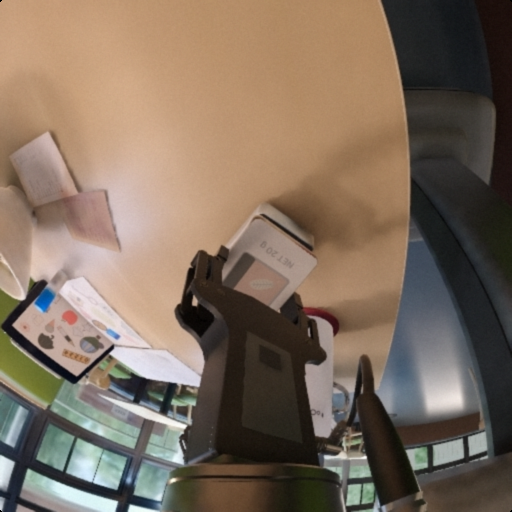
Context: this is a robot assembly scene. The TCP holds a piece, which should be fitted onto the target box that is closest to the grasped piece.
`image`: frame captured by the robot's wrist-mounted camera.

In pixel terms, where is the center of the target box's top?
x=259, y=259
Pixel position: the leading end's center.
x=255, y=277
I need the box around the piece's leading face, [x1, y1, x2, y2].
[195, 211, 318, 331]
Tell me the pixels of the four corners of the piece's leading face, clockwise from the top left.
x=256, y=211, x=318, y=256, x=254, y=331, x=195, y=296
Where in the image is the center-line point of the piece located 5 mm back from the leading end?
x=255, y=280
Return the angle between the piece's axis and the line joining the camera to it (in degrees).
25
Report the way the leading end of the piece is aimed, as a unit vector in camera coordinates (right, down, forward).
[-0.02, -0.35, 0.94]
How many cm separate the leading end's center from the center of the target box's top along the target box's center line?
2.80 cm
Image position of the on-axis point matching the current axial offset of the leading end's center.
x=254, y=282
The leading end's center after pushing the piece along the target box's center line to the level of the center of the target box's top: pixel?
x=260, y=255
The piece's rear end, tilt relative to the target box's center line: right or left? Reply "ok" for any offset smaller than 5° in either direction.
Right
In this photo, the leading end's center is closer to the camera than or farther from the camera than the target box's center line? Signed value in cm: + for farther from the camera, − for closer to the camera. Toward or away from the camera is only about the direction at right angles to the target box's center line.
-0.62
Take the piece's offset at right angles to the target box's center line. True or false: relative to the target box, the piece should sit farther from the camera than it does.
True
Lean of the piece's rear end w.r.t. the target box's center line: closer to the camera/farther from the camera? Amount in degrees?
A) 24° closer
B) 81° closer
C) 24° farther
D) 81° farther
A
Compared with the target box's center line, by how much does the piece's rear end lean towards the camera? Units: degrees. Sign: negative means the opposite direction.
24
